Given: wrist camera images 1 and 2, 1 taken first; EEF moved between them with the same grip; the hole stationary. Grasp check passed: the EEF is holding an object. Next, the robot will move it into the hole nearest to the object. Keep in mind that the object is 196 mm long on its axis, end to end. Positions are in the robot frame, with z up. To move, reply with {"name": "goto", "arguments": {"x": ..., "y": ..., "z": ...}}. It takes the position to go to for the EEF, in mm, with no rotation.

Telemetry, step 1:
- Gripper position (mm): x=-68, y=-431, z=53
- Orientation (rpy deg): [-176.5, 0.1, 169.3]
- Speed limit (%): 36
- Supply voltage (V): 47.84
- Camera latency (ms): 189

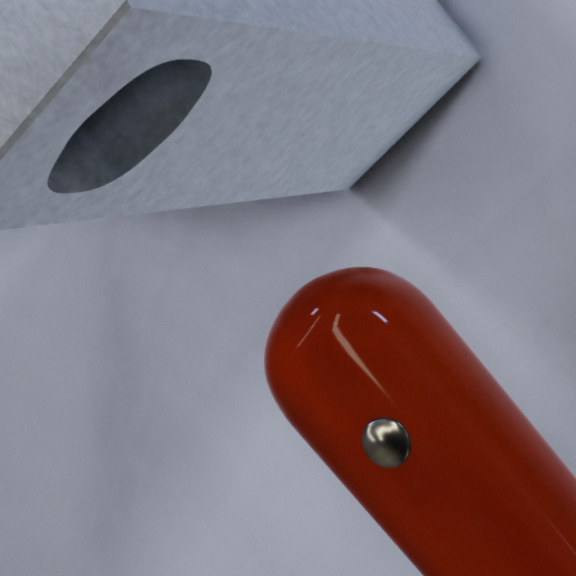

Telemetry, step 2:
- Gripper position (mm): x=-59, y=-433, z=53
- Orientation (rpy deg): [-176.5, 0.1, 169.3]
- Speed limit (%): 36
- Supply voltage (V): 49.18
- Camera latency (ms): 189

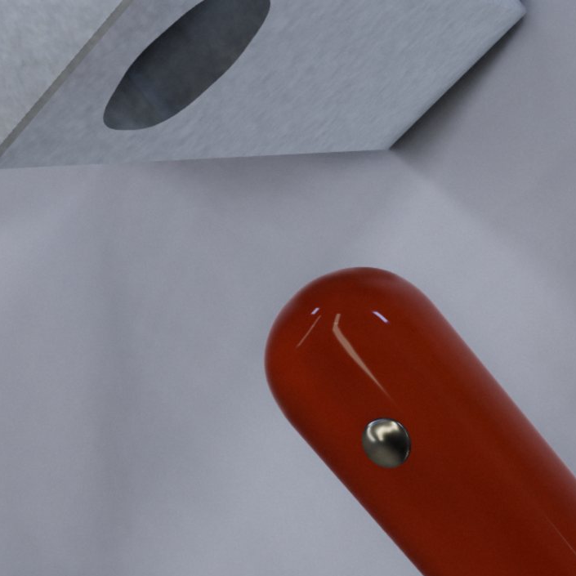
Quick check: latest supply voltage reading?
49.18 V
